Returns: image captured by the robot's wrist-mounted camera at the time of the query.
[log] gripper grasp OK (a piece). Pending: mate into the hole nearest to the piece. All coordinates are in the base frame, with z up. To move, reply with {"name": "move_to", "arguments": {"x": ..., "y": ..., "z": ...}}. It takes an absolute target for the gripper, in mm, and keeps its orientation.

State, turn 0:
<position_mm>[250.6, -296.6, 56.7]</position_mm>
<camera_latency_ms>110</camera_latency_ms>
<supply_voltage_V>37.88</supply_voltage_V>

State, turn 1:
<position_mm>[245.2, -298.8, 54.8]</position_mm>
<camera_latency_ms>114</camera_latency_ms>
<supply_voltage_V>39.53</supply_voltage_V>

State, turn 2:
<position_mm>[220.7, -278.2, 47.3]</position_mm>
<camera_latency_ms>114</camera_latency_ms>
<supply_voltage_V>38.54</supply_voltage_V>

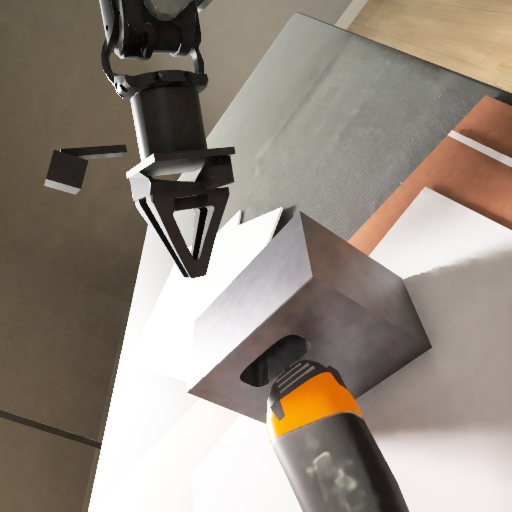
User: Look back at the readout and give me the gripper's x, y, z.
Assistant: [220.7, -278.2, 47.3]

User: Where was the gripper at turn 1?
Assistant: [245.2, -298.8, 54.8]
